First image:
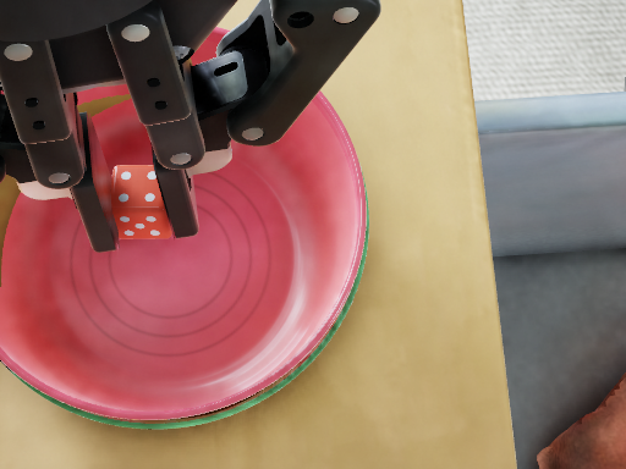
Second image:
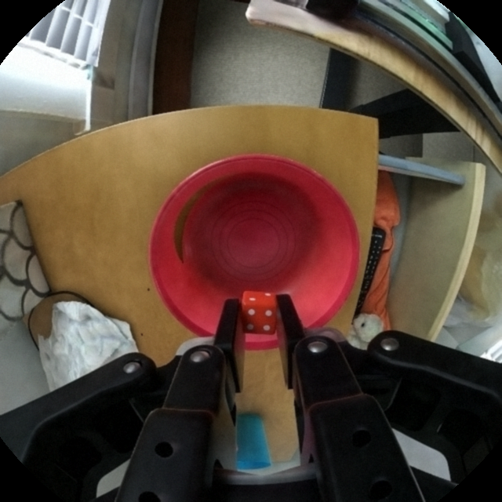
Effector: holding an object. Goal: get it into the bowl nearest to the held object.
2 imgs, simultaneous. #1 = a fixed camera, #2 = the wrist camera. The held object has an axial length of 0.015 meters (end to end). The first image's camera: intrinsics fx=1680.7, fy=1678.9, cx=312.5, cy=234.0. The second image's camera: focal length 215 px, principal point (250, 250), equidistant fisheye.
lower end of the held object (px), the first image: (146, 217)
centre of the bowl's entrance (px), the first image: (154, 210)
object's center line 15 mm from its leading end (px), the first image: (138, 187)
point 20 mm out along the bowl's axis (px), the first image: (146, 186)
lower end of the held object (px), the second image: (258, 305)
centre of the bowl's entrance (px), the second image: (257, 273)
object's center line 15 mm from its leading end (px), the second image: (259, 319)
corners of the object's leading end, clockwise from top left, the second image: (243, 289), (275, 292), (272, 320), (241, 318)
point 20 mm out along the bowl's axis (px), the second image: (259, 293)
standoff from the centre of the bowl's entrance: 18.0 mm
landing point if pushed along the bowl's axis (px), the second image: (256, 286)
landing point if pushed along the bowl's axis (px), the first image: (154, 238)

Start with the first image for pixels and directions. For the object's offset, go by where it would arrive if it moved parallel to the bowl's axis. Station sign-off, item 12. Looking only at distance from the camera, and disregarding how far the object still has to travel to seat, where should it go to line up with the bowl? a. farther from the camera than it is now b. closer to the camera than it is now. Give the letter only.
a

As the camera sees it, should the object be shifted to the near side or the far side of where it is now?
the far side

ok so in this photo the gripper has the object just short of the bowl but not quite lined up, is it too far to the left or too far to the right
too far to the left

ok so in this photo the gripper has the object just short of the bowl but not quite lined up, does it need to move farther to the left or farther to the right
farther to the right

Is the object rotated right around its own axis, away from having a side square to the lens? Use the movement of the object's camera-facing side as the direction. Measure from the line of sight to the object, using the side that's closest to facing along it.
no

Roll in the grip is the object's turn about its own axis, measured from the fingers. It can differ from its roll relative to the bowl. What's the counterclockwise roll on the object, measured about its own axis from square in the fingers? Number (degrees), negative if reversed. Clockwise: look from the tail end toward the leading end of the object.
-9.9

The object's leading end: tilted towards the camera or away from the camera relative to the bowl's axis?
towards

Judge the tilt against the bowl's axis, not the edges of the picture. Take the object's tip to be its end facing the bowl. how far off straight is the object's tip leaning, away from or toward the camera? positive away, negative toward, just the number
-13.4°
